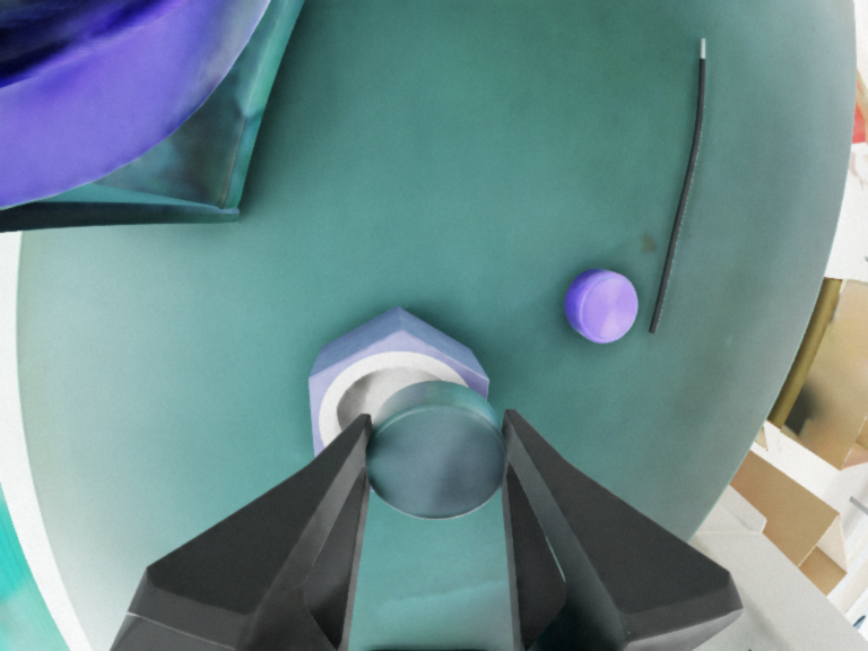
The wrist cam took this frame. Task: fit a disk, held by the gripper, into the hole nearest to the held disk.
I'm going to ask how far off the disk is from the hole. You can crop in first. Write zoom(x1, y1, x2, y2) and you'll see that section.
zoom(250, 220, 570, 540)
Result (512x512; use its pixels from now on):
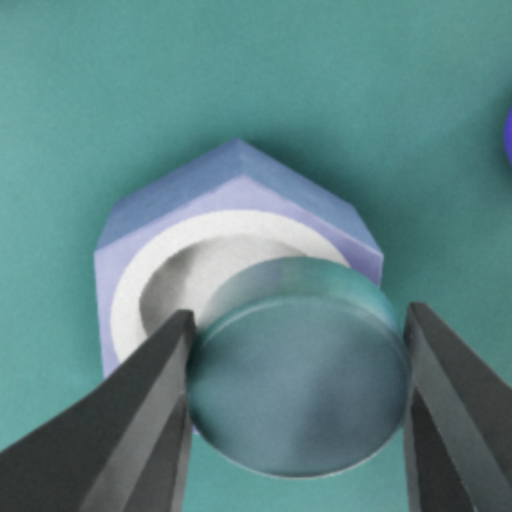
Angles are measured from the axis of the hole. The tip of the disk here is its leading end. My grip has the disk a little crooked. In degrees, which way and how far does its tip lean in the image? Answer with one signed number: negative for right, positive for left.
-7°
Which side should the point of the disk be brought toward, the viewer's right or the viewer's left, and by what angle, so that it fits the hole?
The viewer's left, 7°
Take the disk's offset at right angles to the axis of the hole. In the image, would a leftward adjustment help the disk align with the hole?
Yes
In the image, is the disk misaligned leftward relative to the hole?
No
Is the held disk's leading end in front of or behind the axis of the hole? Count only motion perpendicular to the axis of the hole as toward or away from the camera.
behind
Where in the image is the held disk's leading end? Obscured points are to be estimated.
[297, 349]
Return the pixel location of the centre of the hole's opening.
[238, 330]
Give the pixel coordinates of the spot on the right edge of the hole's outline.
[341, 312]
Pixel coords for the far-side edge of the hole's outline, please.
[254, 411]
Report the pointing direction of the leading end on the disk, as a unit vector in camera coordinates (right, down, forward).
[0.00, -0.28, 0.96]
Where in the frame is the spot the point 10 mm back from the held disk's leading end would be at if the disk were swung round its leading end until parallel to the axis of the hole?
[305, 380]
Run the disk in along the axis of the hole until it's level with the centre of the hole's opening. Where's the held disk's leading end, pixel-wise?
[294, 334]
